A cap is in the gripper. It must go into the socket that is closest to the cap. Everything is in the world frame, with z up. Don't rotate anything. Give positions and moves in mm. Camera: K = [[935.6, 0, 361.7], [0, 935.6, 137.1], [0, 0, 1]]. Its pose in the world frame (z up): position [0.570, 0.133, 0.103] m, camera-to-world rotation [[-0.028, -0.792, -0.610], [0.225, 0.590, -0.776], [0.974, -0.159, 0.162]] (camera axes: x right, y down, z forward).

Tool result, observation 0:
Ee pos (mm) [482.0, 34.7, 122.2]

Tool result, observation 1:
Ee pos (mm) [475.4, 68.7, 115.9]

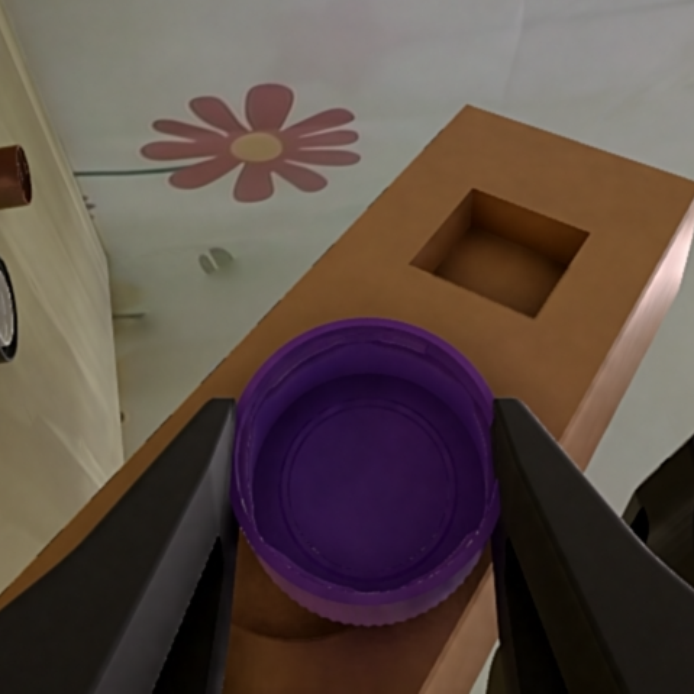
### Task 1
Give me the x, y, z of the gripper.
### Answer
[475.4, 68.7, 115.9]

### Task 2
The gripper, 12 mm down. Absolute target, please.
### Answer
[475.4, 68.7, 103.9]

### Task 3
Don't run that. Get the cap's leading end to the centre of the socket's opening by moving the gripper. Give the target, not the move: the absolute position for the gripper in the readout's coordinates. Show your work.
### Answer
Now at [475.4, 68.7, 115.9]
Move by [-11.7, -5.9, -8.0]
x: 475.4 - 11.7 = 463.7
y: 68.7 - 5.9 = 62.8
z: 115.9 - 8.0 = 107.9
Answer: [463.7, 62.8, 107.9]
